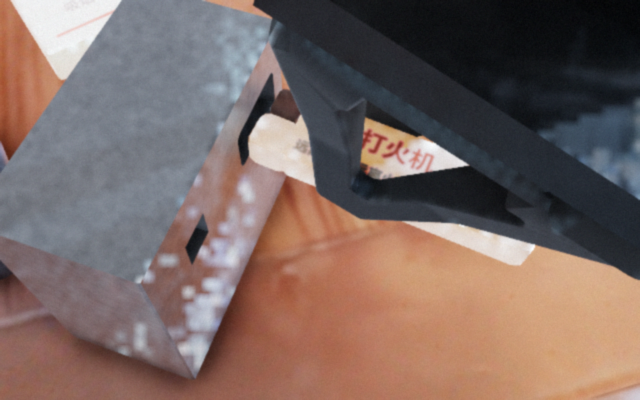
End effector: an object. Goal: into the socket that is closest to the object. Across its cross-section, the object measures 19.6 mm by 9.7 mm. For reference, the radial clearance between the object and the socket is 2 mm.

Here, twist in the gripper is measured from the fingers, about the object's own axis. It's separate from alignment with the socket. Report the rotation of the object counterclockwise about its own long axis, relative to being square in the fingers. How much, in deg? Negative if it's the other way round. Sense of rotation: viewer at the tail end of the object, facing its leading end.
+1
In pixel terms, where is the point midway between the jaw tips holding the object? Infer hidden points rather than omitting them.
(353, 163)
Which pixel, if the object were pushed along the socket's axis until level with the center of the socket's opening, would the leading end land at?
(251, 118)
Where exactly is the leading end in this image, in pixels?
(261, 121)
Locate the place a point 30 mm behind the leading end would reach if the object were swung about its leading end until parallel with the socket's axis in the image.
(374, 155)
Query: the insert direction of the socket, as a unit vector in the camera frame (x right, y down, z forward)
[-0.94, -0.29, 0.16]
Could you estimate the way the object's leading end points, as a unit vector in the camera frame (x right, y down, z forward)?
[-0.92, -0.37, 0.14]
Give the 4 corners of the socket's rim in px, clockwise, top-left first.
(272, 69), (275, 102), (242, 169), (237, 139)
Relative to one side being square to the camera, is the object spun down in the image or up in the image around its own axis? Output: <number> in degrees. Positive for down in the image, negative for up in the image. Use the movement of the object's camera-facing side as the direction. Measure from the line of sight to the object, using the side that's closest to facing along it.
-31
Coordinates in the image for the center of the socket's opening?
(257, 119)
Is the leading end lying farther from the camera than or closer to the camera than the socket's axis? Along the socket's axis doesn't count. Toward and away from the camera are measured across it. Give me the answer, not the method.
Closer
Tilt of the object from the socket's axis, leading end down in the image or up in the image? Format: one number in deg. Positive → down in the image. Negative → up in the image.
-5
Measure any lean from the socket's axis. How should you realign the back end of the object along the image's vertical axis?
Tilt it up
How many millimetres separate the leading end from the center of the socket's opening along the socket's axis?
3.0 mm
